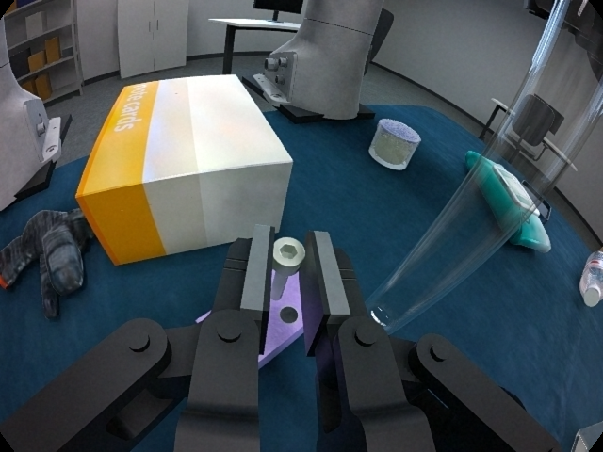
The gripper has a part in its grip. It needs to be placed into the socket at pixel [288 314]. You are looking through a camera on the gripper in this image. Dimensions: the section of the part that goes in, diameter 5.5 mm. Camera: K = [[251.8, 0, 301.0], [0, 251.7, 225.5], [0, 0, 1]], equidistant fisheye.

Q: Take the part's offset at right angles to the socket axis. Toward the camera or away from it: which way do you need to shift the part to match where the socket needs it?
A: Toward

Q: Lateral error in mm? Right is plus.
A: -9.2 mm

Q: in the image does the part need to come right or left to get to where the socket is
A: right

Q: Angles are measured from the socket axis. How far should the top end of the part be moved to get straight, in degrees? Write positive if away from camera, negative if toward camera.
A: +3.9°

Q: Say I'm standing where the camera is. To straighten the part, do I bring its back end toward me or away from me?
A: Away

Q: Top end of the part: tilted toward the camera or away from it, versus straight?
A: Toward
